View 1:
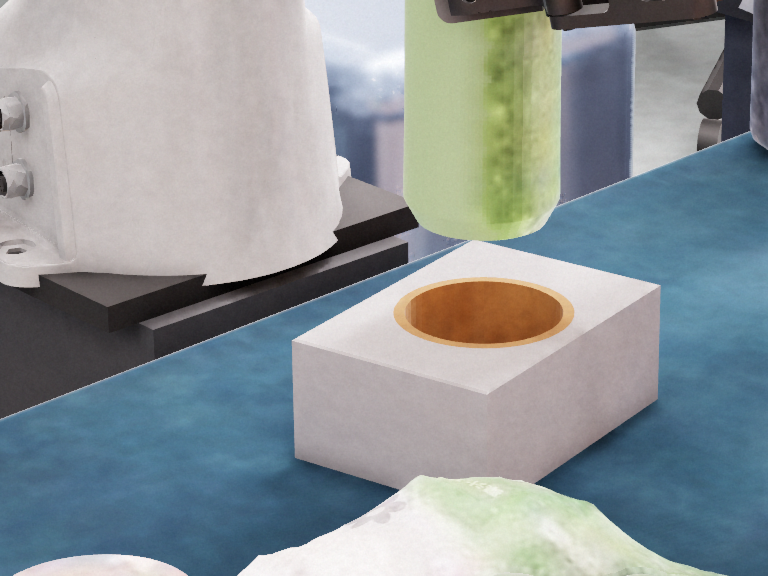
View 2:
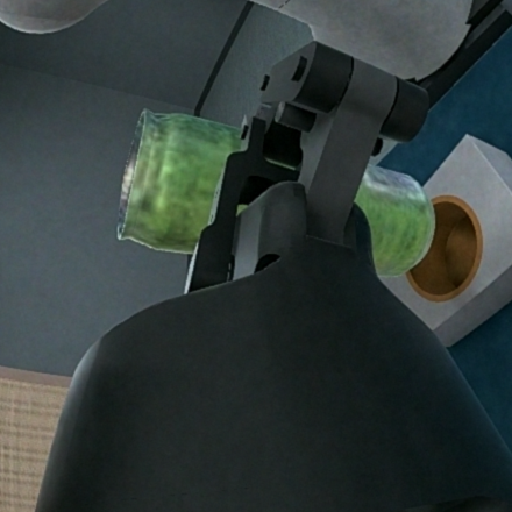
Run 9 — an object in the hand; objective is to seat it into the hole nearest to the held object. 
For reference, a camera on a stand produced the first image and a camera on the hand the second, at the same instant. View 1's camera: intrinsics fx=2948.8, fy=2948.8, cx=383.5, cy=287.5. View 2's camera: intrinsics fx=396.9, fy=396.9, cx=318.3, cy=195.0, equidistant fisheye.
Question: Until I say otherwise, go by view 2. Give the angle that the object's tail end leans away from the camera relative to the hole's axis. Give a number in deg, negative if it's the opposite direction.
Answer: -1
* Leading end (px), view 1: (481, 217)
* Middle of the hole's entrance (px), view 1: (484, 311)
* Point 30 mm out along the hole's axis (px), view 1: (484, 235)
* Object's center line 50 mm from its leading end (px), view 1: (483, 88)
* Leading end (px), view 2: (403, 227)
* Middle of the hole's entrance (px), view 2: (439, 248)
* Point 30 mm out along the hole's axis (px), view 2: (405, 243)
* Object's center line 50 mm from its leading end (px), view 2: (331, 213)
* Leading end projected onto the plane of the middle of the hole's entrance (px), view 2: (442, 234)
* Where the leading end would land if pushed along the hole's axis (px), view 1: (481, 302)
